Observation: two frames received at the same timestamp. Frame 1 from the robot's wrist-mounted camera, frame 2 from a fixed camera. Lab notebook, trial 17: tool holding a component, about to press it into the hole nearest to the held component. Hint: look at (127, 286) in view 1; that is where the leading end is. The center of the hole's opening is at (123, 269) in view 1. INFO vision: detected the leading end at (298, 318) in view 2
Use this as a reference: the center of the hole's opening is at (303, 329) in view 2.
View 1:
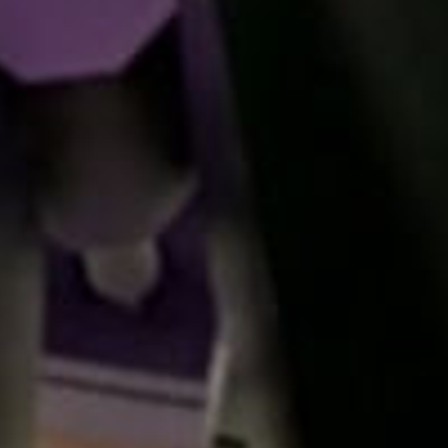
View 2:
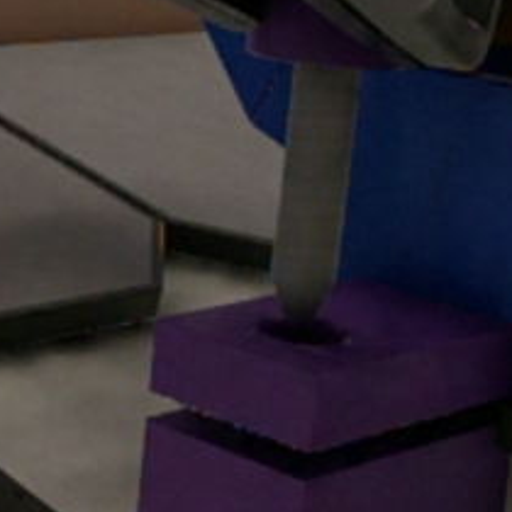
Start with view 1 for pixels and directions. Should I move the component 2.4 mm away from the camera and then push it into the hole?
No. Swing the component's back end 4° towards the camera, pivoting on its leading end. Then make that move, and slide it straight in.
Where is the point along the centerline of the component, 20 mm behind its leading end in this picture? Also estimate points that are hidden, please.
(107, 192)
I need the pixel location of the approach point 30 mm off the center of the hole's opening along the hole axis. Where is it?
(102, 134)
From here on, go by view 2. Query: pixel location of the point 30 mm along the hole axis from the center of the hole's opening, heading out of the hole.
(342, 11)
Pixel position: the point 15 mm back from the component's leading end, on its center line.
(317, 159)
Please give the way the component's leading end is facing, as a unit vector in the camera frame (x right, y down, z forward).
[-0.08, 0.97, 0.24]
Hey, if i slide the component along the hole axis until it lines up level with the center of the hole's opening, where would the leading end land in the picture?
(295, 335)
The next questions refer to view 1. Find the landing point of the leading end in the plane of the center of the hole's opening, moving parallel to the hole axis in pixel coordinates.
(128, 292)
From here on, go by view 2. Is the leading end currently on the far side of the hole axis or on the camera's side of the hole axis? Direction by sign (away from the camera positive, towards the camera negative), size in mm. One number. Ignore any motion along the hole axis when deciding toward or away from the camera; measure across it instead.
-2.3
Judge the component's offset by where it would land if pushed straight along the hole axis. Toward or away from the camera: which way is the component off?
Toward the camera
